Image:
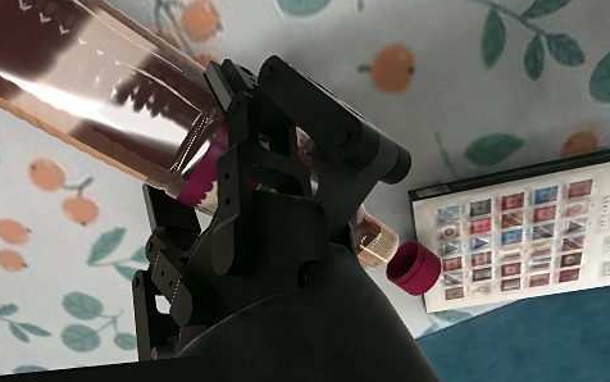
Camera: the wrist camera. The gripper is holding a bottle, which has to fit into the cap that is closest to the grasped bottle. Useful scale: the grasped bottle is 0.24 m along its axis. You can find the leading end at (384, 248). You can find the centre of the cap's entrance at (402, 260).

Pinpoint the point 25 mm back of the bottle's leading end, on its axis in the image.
(355, 231)
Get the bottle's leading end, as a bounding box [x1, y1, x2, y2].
[371, 231, 398, 266]
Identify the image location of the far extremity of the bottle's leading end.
(375, 242)
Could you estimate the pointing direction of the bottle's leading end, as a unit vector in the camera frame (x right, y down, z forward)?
[0.79, 0.45, 0.41]
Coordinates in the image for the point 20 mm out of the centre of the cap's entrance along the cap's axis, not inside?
(378, 243)
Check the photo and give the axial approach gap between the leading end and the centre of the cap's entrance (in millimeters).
10.7
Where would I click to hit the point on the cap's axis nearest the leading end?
(390, 251)
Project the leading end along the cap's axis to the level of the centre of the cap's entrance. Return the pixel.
(396, 257)
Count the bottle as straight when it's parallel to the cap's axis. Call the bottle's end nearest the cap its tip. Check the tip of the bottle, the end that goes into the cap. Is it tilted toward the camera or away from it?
Away from it
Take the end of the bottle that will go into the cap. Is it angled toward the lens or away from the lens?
Away from the lens
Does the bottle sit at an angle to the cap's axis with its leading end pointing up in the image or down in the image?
up
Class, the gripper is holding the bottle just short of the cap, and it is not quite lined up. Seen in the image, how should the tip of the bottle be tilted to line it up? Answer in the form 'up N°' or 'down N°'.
down 4°
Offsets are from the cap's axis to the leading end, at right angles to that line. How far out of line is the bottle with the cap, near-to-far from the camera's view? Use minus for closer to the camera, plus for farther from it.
+8.6 mm
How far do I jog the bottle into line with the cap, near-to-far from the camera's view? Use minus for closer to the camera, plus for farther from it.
-8.6 mm
